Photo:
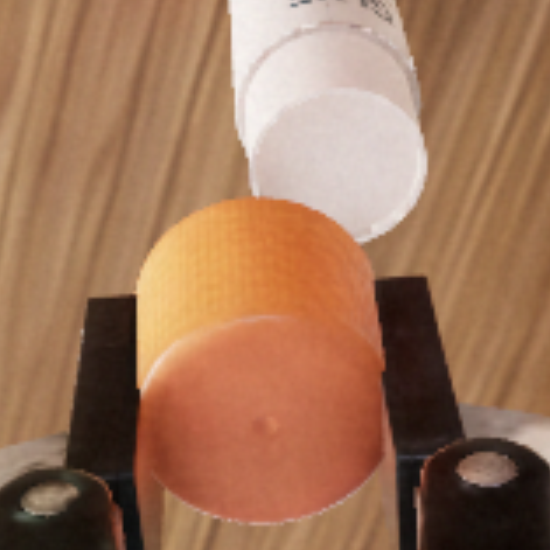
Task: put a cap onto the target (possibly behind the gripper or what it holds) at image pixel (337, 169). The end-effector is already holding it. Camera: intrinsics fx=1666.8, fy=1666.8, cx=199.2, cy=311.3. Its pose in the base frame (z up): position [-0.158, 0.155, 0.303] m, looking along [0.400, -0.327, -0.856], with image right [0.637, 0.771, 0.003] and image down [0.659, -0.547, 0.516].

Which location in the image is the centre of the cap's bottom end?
[256, 302]

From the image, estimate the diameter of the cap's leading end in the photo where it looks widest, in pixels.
241 px

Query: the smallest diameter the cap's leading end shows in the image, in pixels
204 px

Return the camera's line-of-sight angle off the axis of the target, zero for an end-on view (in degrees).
26.6 degrees

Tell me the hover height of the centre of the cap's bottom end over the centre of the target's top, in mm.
38.0 mm

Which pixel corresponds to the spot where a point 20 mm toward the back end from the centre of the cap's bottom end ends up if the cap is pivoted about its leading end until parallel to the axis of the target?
[262, 400]

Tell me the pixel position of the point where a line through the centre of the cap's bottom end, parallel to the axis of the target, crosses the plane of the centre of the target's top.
[246, 158]

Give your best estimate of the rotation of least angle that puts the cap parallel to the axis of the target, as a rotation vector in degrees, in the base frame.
[0, -1, 0]

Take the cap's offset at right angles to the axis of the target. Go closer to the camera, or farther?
Farther.

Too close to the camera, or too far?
Too close.

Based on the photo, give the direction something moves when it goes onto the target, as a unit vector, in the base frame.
[0.00, 0.00, -1.00]

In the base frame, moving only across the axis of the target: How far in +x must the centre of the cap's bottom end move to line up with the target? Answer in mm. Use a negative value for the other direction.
9.1
